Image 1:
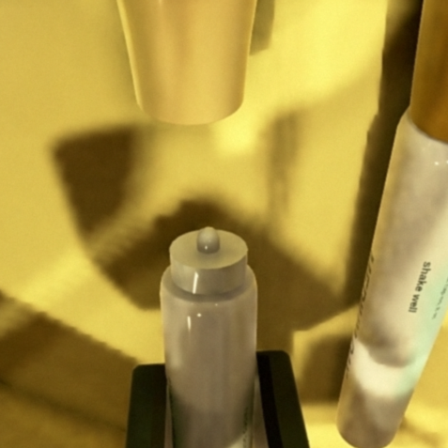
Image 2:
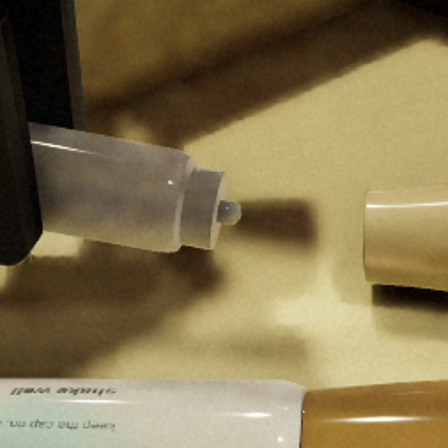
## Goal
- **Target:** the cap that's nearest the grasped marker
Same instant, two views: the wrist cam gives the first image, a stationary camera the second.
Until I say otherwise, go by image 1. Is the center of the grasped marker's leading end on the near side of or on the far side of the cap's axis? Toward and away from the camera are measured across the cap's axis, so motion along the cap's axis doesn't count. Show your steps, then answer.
Image 1: leading end at (207, 228), cap at (190, 97)
Image 2: leading end at (241, 214), cap at (366, 236)
Let g be the gap along the axis, d the offset away from image 1's camera, and s the offset to the right in image 1
s ≈ 2.1 mm
In image 1 it looks 19.1 mm out along the axis: 0.88 g - 0.48 d + 0.01 s = 19.1
In image 2 it looks -3.1 mm across the axis (down is positive): 0.8 d + 0.59 s = -3.1
Solving: g = 18.7 mm, d = -5.4 mm
=> near side

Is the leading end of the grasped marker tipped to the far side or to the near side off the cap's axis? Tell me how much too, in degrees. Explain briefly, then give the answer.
Leading end at (207, 228)
30 mm back along its center line: (211, 370)
If it were straight, that would be at (209, 344)
The difference has a component of 28.7 px to the near side
At about 4.28 px/mm, that's 28.7 / 4.28 = 6.7 mm
Its back end leans asin(6.7 / 30) = 13° that way, so its leading end points to the far side
=> 13° to the far side

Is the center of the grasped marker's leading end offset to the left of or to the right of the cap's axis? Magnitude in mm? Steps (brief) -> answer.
Leading end at (207, 228), cap at (190, 97)
Gap along the axis ≈ 18.8 mm
Pushed straight in, it lands at (206, 118)
Its miss has a component of 15.6 px right
Scale that way ≈ 7.53 px/mm
Offset = 15.6 / 7.53 = 2.1 mm
=> 2.1 mm right
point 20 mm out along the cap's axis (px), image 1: (194, 212)
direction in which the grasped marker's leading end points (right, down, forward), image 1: [-0.01, -0.81, -0.58]
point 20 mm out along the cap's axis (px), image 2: (240, 235)
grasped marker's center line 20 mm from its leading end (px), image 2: (117, 192)
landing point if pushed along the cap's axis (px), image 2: (364, 215)

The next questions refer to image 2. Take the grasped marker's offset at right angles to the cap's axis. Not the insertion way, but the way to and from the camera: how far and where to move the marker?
4.8 mm farther from the camera

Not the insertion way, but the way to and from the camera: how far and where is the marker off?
4.8 mm too close to the camera
